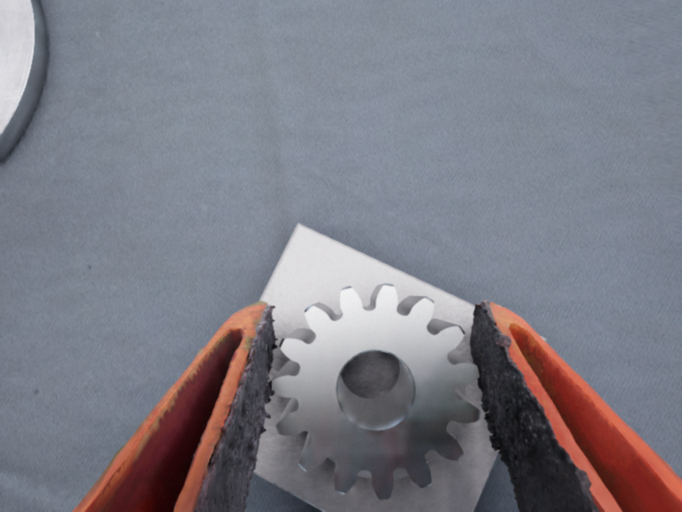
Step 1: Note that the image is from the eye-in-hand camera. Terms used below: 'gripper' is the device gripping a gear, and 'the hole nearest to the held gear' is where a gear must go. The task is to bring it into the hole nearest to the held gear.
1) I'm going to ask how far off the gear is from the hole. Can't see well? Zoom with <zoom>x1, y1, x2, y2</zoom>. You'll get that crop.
<zoom>170, 132, 550, 512</zoom>
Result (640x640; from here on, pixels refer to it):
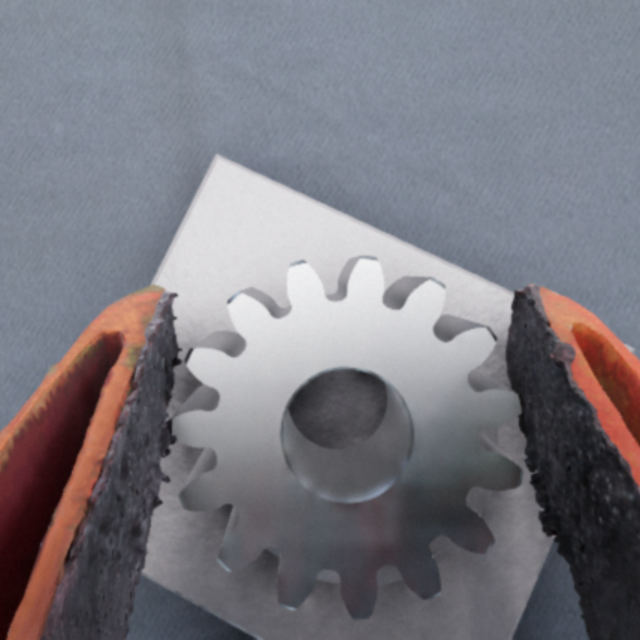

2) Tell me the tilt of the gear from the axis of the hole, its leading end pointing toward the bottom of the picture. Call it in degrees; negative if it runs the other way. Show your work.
Leading end at (337, 397)
20 mm back along its center line: (344, 425)
If it were straight, that would be at (335, 413)
The difference has a component of 11.2 px toward the bottom of the picture
At about 8.2 px/mm, that's 11.2 / 8.2 = 1.4 mm
Its tail end leans asin(1.4 / 20) = 4° that way, so its leading end points toward the top of the picture
So: -4

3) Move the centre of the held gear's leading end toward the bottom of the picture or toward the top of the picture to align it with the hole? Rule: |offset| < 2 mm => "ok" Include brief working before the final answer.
Leading end at (337, 397), hole at (357, 439)
Gap along the axis ≈ 5.4 mm
Pushed straight in, it lands at (337, 394)
Its miss has a component of 44.4 px toward the top of the picture
Scale that way ≈ 6.5 px/mm
Offset = 44.4 / 6.5 = 6.8 mm
So: down

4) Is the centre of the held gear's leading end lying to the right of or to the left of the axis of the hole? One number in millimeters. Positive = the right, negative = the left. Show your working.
Leading end at (337, 397), hole at (357, 439)
Gap along the axis ≈ 5.4 mm
Pushed straight in, it lands at (337, 394)
Its miss has a component of 19.1 px to the left
Scale that way ≈ 6.33 px/mm
Offset = 19.1 / 6.33 = 3.0 mm
So: -3.0

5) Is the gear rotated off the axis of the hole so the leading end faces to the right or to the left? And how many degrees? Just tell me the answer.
left, 3°

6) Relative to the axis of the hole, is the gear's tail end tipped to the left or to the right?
right
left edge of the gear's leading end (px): (197, 398)
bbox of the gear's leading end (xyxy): [199, 258, 475, 540]
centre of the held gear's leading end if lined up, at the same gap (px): (357, 444)
